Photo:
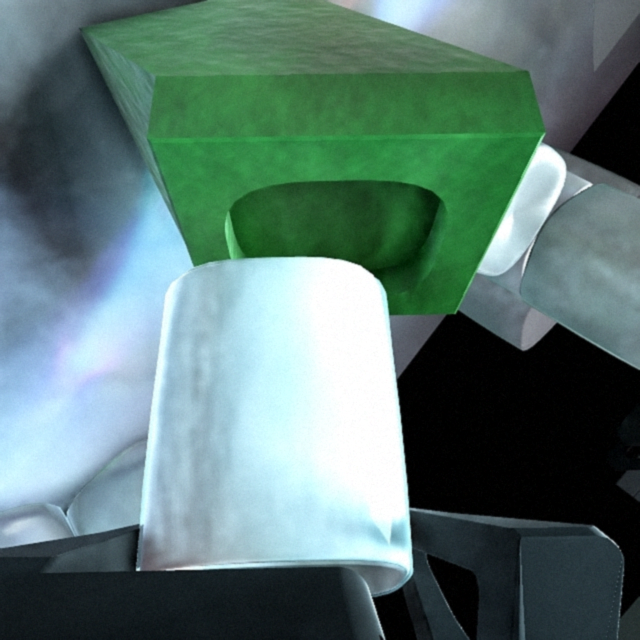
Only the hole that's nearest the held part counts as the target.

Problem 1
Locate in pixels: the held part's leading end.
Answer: (279, 319)
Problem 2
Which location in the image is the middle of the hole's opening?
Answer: (335, 250)
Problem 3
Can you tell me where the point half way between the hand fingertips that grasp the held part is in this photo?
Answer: (278, 536)
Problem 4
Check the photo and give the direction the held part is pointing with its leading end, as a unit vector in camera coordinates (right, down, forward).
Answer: [-0.04, -0.84, 0.55]
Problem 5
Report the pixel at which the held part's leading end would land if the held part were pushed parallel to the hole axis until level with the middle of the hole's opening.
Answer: (279, 268)
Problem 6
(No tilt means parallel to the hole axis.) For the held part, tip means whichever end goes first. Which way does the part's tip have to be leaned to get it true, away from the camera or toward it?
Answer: Toward
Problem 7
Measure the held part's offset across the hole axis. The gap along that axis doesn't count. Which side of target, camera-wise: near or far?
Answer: Far.
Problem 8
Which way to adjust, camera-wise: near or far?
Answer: Near.
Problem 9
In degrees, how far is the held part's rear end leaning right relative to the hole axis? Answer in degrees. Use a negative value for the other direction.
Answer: 0.4
